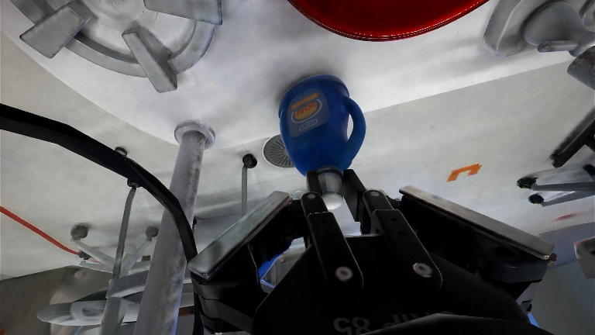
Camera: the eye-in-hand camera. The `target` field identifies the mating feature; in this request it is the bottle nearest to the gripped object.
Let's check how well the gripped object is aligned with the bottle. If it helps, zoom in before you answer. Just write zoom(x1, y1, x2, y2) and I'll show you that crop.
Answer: zoom(270, 130, 370, 230)
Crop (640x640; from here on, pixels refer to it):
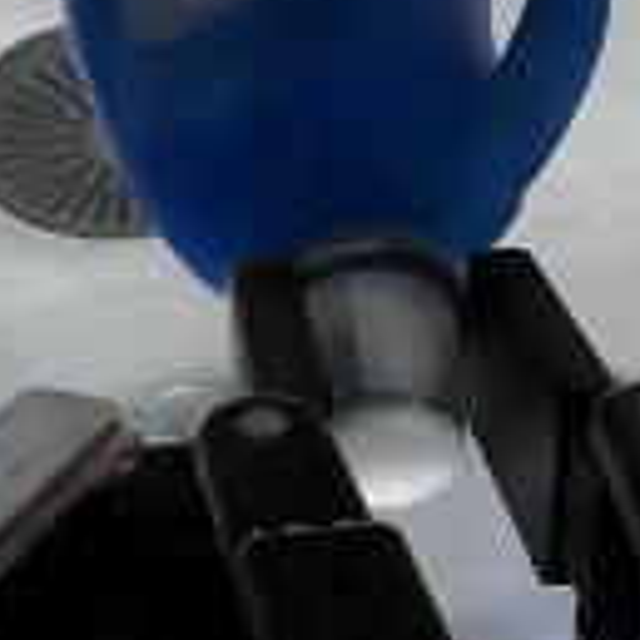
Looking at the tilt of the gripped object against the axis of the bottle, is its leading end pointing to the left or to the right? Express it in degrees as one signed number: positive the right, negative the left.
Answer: 4
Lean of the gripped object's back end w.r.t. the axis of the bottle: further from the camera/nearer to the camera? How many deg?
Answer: nearer, 12°
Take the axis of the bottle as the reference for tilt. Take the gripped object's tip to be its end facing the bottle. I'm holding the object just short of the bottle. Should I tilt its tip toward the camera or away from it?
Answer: Toward the camera.
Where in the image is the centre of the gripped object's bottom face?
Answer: (363, 304)
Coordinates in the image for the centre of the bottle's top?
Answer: (356, 274)
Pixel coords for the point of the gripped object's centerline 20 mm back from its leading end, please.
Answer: (378, 429)
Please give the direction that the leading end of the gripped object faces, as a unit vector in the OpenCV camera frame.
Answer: [0.01, -0.67, 0.75]
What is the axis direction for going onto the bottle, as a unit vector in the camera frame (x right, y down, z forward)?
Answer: [-0.11, -0.79, 0.60]
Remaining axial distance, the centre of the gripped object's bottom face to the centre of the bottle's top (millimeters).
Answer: 4.9 mm
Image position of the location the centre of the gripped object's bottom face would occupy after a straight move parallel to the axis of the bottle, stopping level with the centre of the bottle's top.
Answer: (356, 272)
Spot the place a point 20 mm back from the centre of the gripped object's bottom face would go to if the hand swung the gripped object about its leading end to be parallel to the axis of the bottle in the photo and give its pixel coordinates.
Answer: (395, 448)
